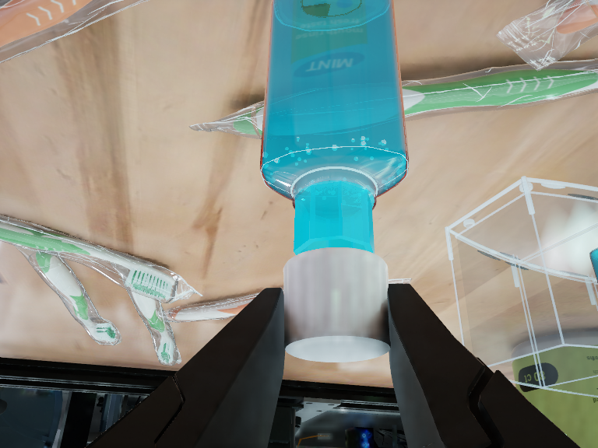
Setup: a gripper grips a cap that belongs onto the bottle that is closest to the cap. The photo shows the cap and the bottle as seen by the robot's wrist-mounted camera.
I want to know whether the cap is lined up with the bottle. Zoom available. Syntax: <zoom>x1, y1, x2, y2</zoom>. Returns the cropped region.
<zoom>230, 220, 420, 410</zoom>
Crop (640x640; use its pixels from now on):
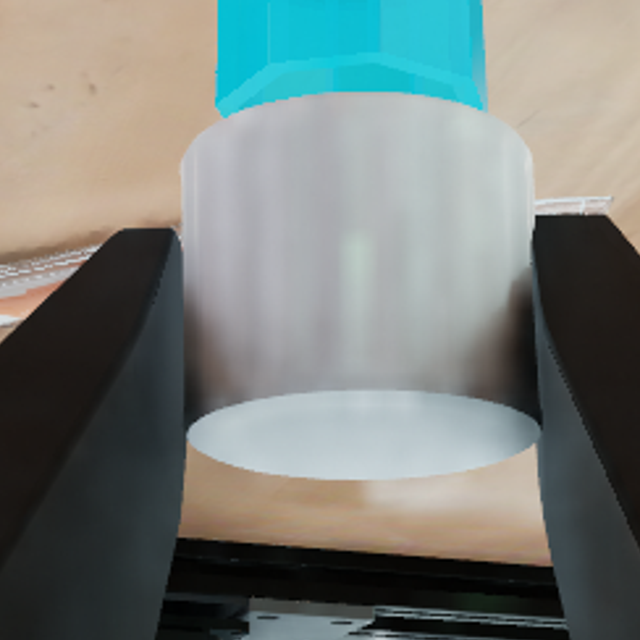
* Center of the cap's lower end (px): (355, 164)
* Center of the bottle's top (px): (352, 115)
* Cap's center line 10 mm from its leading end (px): (359, 310)
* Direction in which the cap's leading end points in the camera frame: [0.01, -0.88, 0.47]
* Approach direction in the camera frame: [0.02, -0.87, 0.49]
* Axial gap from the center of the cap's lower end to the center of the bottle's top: 2 mm
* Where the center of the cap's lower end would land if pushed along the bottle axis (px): (354, 131)
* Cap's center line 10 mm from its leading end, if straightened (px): (356, 309)

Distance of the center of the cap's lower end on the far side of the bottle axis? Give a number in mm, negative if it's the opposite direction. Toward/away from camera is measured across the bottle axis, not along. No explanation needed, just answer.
+2

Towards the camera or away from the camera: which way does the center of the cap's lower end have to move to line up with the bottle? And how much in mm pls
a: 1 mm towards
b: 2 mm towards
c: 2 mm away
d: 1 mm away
b
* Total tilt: 1 degree
